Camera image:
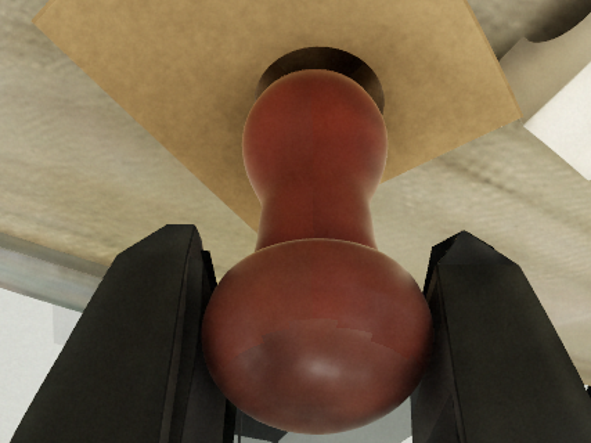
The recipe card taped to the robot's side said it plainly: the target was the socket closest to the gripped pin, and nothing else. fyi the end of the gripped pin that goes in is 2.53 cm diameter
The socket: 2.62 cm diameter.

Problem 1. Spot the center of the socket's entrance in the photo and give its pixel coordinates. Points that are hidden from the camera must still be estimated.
(319,105)
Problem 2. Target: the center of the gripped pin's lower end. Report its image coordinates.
(314,122)
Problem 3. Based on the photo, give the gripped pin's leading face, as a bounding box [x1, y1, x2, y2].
[251, 66, 377, 171]
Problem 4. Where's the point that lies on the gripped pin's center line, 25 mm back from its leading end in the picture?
(315,213)
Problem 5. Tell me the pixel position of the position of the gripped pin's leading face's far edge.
(314,171)
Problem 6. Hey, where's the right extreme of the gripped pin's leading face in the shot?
(377,123)
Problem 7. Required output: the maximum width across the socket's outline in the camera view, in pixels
130
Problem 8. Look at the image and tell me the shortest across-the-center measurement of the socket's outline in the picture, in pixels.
109
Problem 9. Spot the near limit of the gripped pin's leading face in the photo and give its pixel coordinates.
(315,66)
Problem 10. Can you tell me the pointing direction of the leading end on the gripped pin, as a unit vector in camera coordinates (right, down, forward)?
[-0.02, -0.74, 0.67]
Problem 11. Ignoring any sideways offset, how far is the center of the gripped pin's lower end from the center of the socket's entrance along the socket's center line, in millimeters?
9.1 mm
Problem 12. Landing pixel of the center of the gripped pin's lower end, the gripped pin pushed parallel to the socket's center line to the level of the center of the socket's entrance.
(315,97)
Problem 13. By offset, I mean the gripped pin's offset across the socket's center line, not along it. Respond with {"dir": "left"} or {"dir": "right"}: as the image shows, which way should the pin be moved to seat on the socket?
{"dir": "right"}
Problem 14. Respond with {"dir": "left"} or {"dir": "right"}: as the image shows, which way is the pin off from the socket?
{"dir": "left"}
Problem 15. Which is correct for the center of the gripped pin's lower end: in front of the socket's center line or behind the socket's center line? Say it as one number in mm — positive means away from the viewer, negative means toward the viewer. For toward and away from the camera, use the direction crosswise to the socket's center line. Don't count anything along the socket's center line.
-1.7
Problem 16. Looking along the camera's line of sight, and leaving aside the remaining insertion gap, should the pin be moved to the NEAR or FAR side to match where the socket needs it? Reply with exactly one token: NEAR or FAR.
FAR
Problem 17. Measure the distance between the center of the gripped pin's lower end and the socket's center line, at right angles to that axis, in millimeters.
1.9
